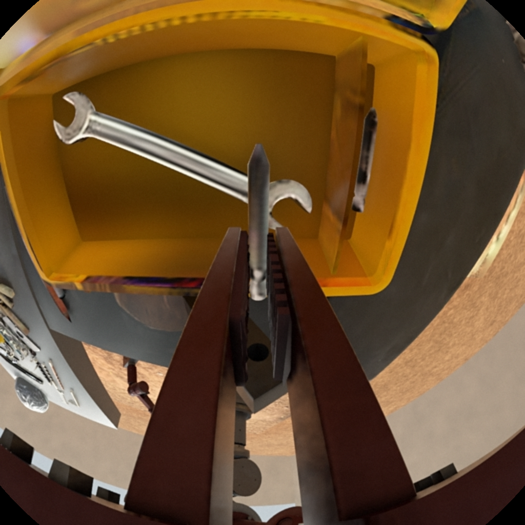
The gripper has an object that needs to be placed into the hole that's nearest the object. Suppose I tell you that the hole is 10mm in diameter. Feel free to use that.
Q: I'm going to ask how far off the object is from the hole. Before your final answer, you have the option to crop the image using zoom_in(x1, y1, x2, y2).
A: zoom_in(150, 200, 350, 400)
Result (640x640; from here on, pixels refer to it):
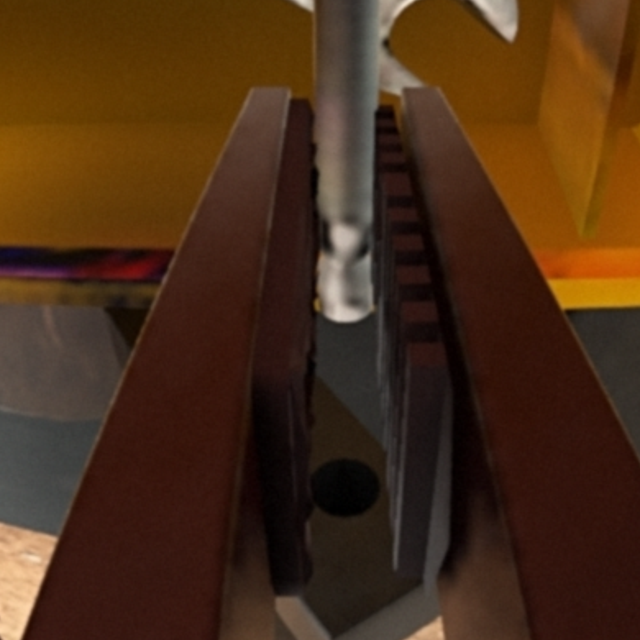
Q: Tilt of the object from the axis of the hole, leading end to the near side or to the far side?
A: near side
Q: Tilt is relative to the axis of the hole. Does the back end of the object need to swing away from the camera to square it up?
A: No
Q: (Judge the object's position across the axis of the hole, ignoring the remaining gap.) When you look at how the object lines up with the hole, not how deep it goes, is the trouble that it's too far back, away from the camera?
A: Yes
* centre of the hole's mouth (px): [344, 486]
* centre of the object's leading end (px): [345, 306]
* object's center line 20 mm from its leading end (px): [346, 153]
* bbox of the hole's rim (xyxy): [309, 458, 380, 516]
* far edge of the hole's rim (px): [344, 458]
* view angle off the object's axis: 50.7°
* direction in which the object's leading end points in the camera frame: [-0.01, 0.85, 0.52]
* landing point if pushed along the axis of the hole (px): [345, 459]
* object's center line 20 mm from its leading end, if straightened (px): [346, 159]
